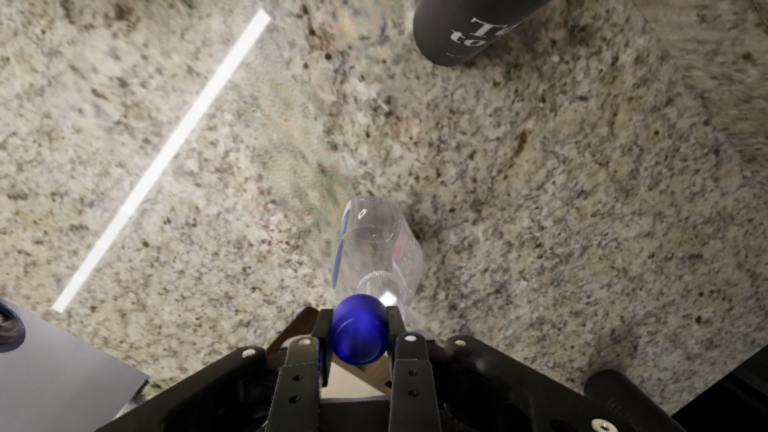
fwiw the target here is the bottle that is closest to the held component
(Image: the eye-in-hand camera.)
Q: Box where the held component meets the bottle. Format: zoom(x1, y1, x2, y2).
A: zoom(270, 240, 410, 380)
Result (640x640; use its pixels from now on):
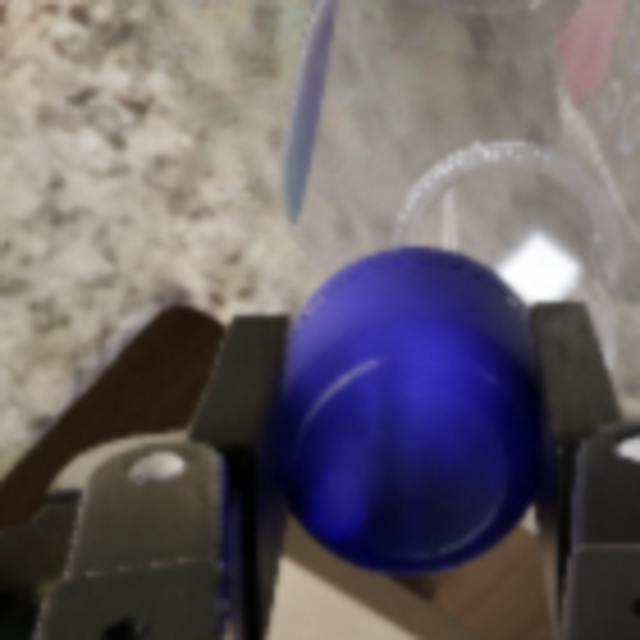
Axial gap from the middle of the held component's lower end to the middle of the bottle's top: 4.9 mm
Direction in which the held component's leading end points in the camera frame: [-0.08, -0.18, 0.98]
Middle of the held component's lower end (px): (414, 365)
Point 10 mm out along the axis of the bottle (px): (523, 392)
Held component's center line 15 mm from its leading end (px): (413, 439)
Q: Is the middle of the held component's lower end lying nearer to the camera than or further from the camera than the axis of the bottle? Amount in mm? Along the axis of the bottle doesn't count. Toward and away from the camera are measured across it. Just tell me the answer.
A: 0.9 mm nearer
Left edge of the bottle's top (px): (414, 347)
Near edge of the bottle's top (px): (514, 249)
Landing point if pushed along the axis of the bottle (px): (414, 340)
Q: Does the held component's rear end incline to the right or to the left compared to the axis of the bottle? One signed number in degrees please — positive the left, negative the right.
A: -1
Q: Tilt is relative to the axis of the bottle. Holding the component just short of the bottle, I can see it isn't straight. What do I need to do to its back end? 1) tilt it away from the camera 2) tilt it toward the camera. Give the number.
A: 1
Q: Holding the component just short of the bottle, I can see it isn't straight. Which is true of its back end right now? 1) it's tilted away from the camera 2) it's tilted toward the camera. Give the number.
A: 2
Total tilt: 6 deg
